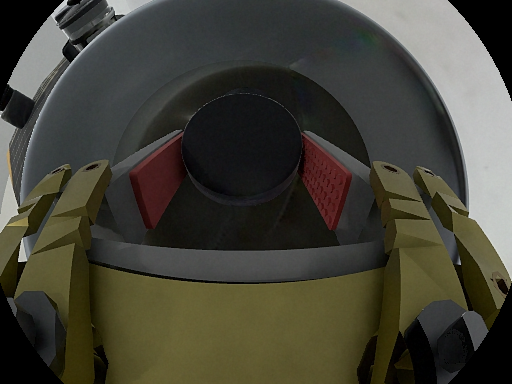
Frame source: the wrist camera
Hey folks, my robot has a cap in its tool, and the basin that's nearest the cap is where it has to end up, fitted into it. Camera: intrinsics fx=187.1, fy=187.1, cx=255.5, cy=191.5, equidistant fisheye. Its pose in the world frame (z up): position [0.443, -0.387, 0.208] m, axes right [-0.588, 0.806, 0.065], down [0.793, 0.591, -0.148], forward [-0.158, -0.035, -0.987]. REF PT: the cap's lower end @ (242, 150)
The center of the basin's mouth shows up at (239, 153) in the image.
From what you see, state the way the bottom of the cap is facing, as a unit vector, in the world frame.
[0.10, 0.11, -0.99]
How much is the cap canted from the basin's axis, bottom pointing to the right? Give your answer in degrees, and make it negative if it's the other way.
1.2
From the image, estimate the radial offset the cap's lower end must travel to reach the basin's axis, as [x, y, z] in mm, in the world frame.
[-1.9, -3.8, 0.0]
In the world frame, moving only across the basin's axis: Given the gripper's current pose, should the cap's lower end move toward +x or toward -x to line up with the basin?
-x
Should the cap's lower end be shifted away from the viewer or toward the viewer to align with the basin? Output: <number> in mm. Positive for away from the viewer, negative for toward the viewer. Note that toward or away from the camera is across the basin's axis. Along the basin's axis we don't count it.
4
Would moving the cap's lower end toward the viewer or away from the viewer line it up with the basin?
Away
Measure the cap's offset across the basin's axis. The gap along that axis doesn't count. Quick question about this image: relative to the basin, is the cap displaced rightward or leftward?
It's displaced rightward.
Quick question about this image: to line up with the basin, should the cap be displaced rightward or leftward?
It should be displaced leftward.
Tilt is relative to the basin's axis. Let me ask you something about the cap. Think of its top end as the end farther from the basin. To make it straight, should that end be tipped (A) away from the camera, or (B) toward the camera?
B
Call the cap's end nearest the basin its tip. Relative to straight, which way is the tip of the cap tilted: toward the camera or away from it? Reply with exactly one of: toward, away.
toward
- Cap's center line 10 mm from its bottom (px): (241, 140)
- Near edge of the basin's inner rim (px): (252, 354)
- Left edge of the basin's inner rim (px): (78, 170)
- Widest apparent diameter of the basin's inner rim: 329 px
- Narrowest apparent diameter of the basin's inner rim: 322 px
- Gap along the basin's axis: 14 mm
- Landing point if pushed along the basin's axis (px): (242, 159)
